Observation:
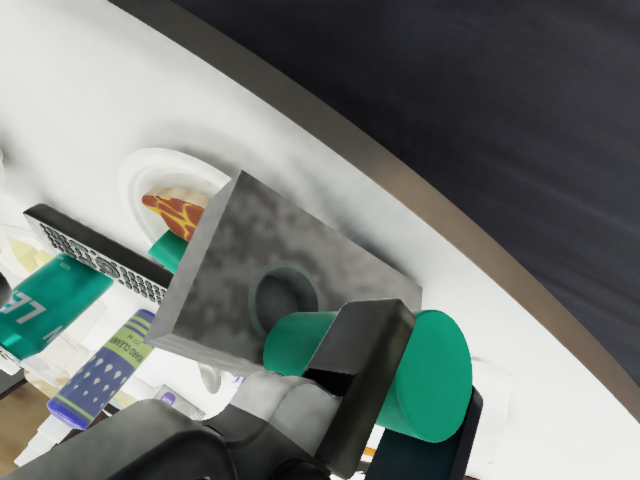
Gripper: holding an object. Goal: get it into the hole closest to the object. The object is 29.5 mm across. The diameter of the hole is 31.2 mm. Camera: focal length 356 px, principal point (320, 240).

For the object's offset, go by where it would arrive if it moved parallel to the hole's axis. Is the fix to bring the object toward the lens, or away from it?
Away from the lens, 6.3 mm.

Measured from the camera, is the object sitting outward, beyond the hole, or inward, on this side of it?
Inward

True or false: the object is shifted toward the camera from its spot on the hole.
True

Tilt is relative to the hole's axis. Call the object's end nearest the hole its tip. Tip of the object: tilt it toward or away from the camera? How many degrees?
Toward, 3°

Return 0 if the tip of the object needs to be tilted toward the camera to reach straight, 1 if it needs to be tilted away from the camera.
0

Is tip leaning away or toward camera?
away

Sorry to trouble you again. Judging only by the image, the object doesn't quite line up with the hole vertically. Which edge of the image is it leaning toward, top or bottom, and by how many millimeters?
Bottom, 19.0 mm

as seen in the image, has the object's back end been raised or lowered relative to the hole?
it's been lowered.

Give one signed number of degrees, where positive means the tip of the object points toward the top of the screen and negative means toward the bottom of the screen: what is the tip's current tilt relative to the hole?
7

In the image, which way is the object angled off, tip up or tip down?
Tip up
